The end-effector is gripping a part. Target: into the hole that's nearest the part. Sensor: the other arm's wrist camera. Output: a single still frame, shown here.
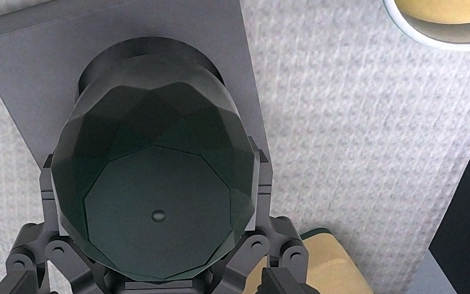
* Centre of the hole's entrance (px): (151,108)
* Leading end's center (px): (155,139)
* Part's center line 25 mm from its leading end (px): (156,161)
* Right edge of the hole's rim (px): (227,108)
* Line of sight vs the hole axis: 31°
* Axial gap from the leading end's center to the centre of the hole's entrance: 3.17 cm
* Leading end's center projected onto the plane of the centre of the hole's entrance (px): (155,102)
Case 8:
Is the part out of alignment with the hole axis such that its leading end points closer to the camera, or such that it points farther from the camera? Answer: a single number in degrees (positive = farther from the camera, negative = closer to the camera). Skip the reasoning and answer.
+14
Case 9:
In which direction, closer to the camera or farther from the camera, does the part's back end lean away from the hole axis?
Closer
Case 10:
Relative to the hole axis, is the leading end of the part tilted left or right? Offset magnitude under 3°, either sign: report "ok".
ok
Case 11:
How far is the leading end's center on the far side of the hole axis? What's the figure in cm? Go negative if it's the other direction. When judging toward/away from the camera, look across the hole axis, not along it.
-0.32
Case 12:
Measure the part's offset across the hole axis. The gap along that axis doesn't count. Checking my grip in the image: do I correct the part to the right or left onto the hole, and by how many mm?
Left, 2.1 mm
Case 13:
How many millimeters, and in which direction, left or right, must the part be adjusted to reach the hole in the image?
2.1 mm, left
